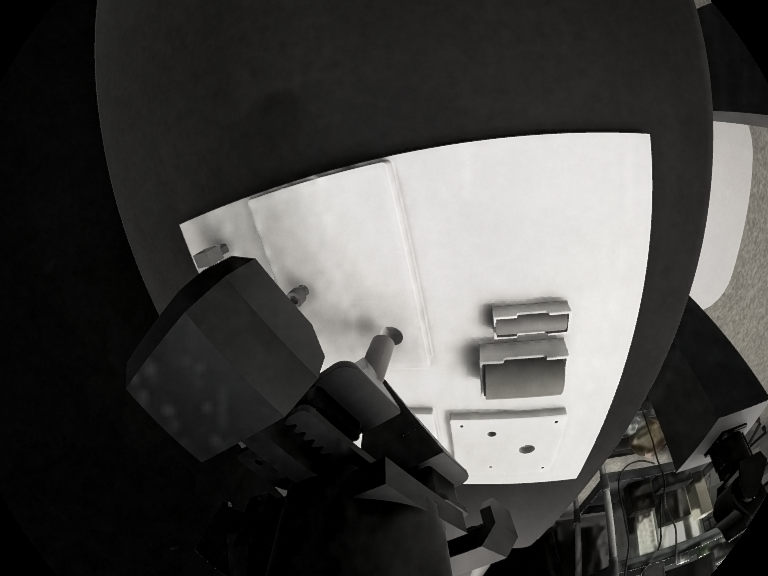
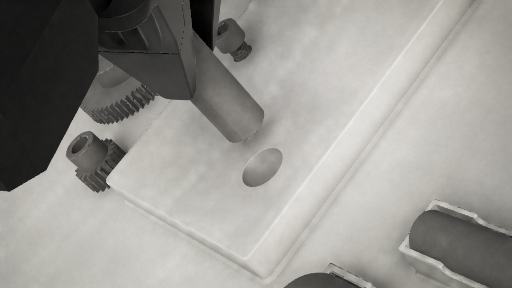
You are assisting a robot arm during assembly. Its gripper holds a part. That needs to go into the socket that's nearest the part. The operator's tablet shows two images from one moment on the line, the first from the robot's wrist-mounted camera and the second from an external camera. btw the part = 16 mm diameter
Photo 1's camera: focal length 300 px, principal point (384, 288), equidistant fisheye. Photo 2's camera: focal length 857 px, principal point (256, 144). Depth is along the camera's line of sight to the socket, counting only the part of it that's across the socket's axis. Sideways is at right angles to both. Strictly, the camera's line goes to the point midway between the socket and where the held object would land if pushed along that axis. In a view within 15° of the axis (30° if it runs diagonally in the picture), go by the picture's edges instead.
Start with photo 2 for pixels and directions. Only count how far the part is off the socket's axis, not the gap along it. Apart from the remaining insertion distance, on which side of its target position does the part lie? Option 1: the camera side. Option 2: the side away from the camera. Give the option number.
2
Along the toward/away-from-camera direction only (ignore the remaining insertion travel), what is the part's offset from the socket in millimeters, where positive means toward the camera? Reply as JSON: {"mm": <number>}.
{"mm": -1.9}
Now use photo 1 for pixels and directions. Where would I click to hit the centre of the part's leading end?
(383, 343)
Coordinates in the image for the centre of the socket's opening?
(391, 336)
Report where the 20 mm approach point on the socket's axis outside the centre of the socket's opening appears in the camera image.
(384, 353)
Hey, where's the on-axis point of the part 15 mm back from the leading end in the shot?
(377, 358)
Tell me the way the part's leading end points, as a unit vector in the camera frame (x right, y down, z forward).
[0.24, -0.48, 0.85]
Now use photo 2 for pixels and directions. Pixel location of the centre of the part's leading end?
(245, 124)
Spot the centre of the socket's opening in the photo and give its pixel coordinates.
(261, 166)
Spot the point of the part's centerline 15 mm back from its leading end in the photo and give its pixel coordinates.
(220, 97)
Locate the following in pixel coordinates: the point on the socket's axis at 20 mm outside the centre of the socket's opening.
(228, 131)
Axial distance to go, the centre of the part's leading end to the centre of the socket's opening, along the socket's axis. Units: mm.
16.3 mm
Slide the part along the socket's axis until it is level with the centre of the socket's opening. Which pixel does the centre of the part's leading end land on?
(271, 153)
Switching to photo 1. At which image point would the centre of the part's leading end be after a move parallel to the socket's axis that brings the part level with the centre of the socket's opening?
(389, 329)
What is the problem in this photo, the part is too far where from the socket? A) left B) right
A
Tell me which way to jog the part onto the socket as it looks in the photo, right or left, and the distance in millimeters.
Right, 3.3 millimeters
